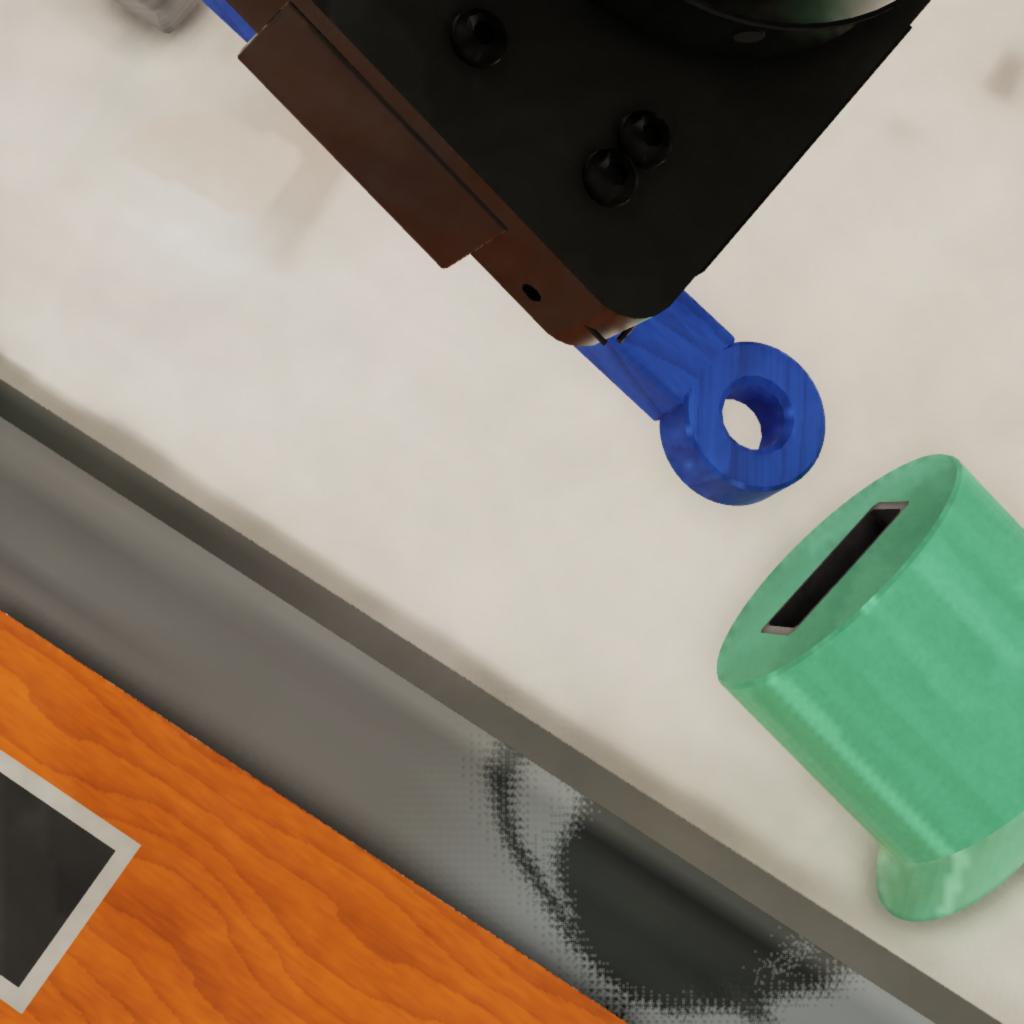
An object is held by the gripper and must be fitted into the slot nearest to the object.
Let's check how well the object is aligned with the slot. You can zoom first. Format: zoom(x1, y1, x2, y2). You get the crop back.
zoom(524, 180, 1024, 680)
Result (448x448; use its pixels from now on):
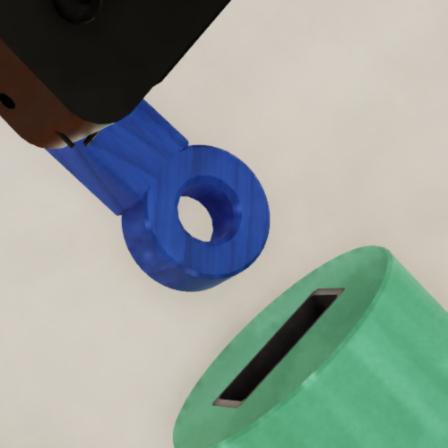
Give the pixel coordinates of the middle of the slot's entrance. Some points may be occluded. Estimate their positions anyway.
[277, 347]
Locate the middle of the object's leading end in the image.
[245, 265]
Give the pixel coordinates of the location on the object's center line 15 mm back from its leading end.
[177, 201]
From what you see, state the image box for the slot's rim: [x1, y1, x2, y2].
[217, 294, 339, 401]
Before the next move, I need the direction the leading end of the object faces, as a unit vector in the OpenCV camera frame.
[0.73, 0.67, 0.09]
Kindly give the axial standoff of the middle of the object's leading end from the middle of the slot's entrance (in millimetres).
10
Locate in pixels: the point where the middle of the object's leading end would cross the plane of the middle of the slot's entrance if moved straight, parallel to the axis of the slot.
[286, 308]
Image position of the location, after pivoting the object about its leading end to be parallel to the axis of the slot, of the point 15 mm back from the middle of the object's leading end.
[181, 198]
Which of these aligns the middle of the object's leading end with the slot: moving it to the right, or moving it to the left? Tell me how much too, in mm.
5 mm left
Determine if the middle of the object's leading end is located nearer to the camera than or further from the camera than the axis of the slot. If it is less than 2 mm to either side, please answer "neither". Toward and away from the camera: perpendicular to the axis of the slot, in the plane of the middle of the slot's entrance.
further
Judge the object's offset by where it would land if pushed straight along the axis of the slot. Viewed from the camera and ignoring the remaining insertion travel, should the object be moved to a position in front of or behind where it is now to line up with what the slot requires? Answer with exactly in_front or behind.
in_front
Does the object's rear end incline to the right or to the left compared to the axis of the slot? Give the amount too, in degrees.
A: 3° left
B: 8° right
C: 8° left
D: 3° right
A
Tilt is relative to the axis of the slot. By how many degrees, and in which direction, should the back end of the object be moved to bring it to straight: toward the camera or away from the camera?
5°, toward the camera
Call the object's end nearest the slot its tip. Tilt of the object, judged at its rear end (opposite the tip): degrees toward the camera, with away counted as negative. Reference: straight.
-5°
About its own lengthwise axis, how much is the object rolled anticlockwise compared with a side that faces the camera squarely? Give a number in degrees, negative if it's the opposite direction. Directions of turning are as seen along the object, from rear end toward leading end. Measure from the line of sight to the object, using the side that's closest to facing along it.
27
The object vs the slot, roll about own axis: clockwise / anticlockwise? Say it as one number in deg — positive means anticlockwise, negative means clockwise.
12
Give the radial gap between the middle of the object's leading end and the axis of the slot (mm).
14
